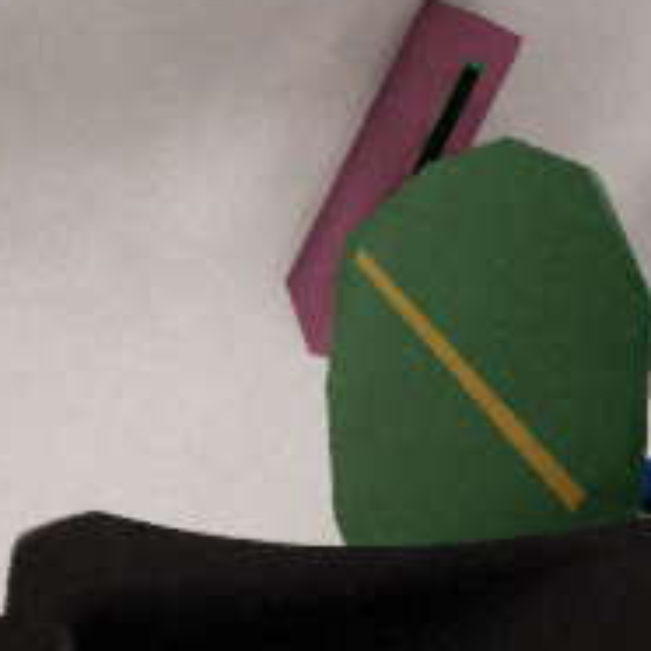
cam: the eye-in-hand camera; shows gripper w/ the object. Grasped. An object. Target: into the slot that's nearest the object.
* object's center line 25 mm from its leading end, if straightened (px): (373, 281)
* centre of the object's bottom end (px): (349, 239)

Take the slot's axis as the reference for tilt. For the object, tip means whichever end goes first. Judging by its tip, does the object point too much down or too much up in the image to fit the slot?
down

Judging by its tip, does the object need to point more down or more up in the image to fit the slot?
up
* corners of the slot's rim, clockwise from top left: (465, 65), (480, 72), (376, 282), (360, 276)
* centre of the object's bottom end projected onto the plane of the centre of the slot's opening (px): (348, 239)
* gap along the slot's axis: 0.3 mm
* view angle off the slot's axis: 24 degrees

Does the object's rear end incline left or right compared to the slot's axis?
right

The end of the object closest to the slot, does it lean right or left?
It leans left.

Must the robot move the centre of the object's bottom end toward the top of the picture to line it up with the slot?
yes

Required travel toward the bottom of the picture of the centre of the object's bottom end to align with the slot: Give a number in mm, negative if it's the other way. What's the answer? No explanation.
-14.3
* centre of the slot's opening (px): (421, 174)

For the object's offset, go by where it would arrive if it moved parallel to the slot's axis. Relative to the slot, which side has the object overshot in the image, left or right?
Left

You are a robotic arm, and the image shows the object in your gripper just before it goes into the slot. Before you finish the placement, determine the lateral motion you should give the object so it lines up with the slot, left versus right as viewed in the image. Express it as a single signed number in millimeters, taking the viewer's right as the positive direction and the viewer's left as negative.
+18.2 mm
